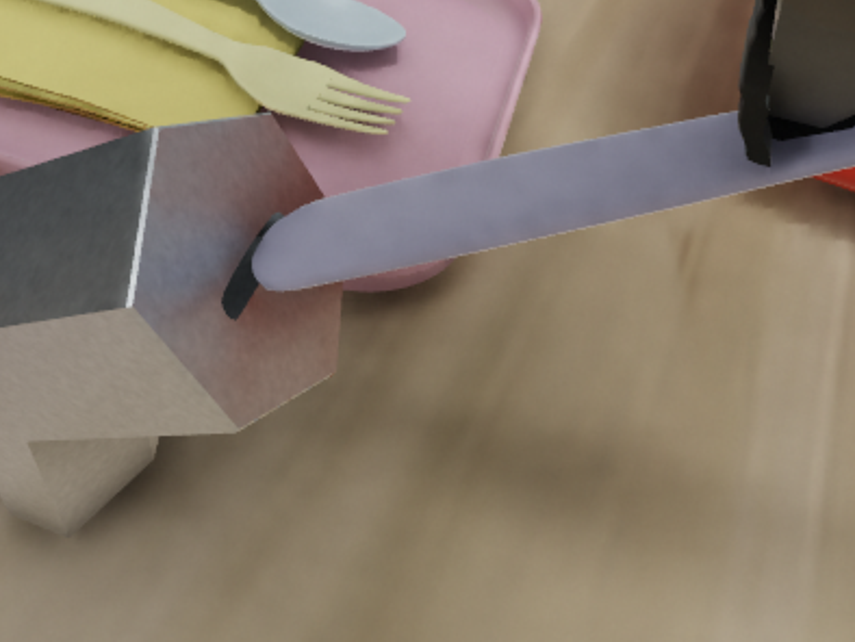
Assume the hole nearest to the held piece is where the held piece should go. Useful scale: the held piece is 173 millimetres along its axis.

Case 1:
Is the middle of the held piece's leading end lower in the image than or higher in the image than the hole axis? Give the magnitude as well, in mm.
higher, 2.0 mm

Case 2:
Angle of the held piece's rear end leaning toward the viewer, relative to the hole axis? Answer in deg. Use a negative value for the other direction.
0.1

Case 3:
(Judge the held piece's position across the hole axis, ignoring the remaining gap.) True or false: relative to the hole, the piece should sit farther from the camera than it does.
True

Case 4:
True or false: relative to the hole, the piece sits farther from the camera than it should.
False
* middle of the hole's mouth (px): (256, 261)
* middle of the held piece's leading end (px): (261, 247)
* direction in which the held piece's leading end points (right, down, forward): [-0.83, 0.15, 0.54]
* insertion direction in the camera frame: [-0.83, 0.15, 0.54]
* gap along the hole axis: 2.9 mm
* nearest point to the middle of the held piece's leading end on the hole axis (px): (270, 259)
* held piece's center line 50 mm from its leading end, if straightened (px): (567, 189)
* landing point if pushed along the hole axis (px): (247, 250)
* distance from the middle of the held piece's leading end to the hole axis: 2.5 mm
